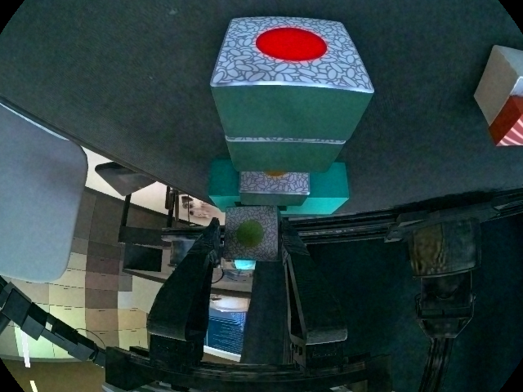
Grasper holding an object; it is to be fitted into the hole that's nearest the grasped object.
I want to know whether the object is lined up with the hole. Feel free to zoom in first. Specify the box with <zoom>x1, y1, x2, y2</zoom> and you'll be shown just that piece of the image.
<zoom>190, 170, 310, 290</zoom>
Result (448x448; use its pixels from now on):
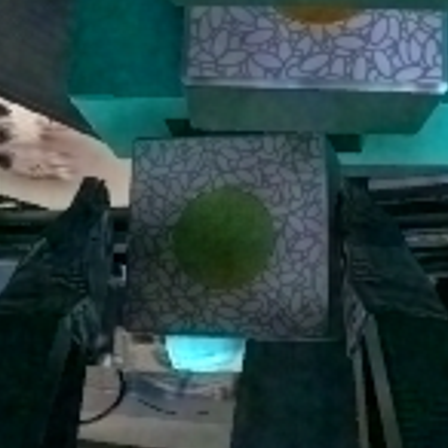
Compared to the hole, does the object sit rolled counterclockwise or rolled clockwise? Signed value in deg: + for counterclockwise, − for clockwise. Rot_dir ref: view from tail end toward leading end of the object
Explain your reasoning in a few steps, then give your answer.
Across its leading end, its midline runs from (150, 150) to (333, 144)
Matched to the hole, that would run from (146, 145) to (334, 148)
So it's rolled about 11° counterclockwise
Answer: 11
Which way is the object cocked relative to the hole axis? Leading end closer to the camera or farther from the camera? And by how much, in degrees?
1 degree closer
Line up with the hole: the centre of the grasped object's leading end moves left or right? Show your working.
Leading end at (239, 147), hole at (268, 137)
Gap along the axis ≈ 3.6 mm
Pushed straight in, it lands at (240, 130)
Its miss has a component of 28.6 px left
Scale that way ≈ 5.07 px/mm
Offset = 28.6 / 5.07 = 5.6 mm
Answer: Right
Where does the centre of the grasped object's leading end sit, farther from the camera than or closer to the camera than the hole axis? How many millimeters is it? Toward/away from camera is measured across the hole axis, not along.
Unclear from this view: somewhere between 8.0 mm closer and 2.0 mm farther. A closer look or another angle would help.
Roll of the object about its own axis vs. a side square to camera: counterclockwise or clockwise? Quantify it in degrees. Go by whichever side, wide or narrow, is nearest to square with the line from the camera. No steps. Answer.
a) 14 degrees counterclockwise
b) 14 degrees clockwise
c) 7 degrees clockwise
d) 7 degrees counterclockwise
a
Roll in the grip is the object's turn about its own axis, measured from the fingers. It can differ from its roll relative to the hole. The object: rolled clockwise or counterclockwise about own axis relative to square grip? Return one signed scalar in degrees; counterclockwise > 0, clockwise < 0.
13
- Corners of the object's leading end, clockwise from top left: (131, 136), (326, 129), (340, 157), (167, 162)
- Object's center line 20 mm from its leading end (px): (236, 249)
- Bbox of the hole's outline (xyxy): [163, 117, 372, 153]
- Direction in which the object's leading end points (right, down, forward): [0.02, -0.95, 0.31]
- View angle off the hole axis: 74 degrees
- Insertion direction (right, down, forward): [0.03, -0.95, 0.32]
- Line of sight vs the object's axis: 76 degrees
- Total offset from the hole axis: 7.1 mm
